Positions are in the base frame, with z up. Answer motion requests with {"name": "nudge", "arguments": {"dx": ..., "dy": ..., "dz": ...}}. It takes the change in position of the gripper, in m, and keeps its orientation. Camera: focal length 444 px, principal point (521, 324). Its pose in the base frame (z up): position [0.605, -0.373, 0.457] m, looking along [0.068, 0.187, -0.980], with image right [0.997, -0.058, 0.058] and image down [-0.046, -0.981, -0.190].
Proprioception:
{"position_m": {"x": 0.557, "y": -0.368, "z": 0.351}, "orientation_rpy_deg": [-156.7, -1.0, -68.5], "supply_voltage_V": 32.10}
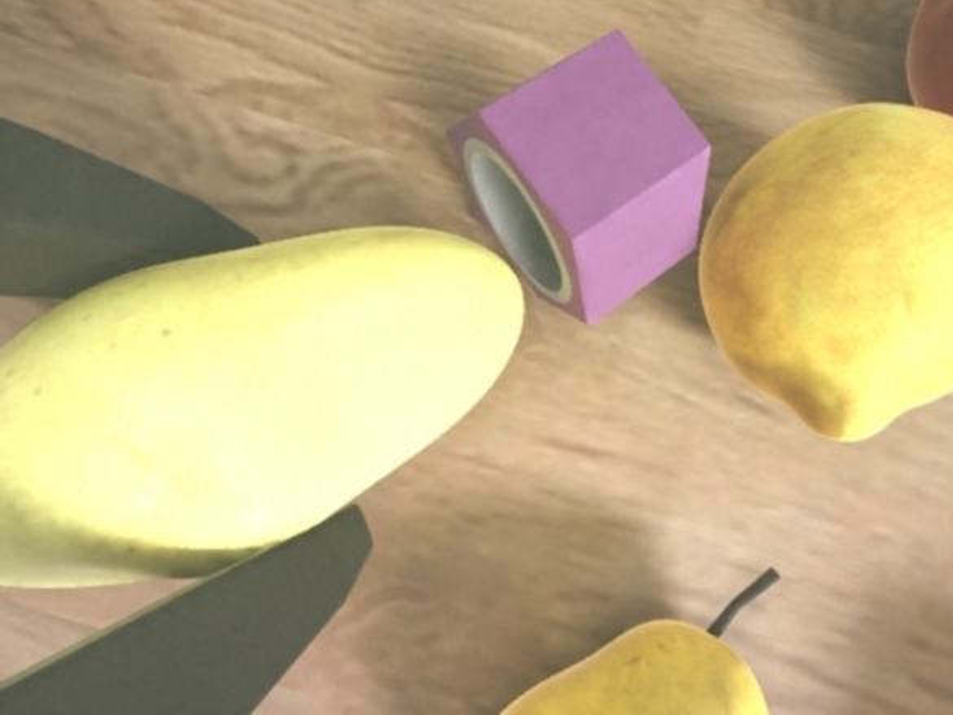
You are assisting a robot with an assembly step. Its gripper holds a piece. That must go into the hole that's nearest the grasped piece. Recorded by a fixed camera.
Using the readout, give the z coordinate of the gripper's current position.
0.351
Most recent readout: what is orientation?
[-156.7, -1.0, -68.5]
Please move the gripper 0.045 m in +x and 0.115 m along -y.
{"name": "nudge", "arguments": {"dx": 0.045, "dy": -0.115, "dz": 0.000}}
